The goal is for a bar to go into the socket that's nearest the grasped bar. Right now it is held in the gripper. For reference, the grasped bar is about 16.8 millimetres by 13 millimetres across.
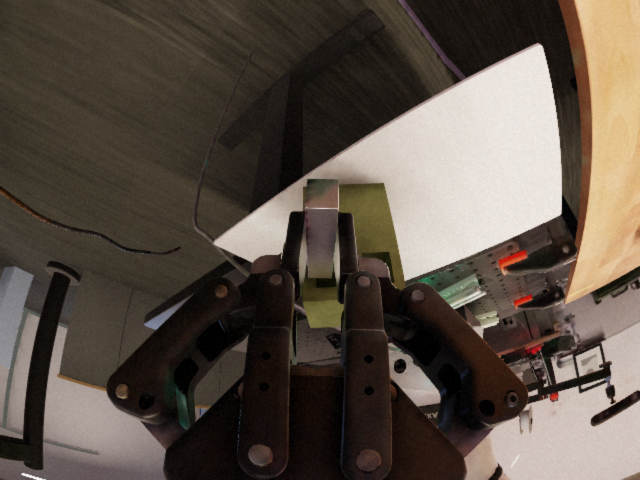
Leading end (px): [320, 265]
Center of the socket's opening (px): [327, 270]
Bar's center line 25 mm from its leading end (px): [320, 240]
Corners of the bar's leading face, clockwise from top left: [309, 252], [332, 253], [331, 279], [308, 278]
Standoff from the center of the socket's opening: 4 mm
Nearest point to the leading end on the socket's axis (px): [327, 267]
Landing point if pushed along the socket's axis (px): [320, 268]
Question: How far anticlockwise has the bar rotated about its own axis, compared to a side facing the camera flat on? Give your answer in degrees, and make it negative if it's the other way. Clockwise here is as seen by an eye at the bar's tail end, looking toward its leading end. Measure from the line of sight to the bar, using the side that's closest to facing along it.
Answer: -1
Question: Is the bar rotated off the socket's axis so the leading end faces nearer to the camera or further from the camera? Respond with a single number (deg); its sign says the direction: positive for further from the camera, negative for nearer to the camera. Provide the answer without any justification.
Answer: -1
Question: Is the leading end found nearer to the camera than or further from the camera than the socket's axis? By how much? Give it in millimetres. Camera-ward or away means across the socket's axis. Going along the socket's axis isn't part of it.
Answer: 2 mm further
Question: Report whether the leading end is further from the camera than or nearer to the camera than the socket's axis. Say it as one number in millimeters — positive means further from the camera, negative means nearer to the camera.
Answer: +2
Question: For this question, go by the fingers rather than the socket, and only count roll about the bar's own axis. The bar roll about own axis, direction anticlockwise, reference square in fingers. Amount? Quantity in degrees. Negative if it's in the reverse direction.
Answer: -1
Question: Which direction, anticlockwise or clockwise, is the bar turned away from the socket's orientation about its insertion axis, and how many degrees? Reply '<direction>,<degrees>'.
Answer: clockwise,4
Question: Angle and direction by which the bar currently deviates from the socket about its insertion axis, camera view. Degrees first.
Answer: 4° clockwise
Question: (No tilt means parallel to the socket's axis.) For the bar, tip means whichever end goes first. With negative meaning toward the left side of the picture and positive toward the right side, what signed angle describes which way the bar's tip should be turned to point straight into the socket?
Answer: +3°
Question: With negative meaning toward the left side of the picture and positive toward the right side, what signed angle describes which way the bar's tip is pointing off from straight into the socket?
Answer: -3°
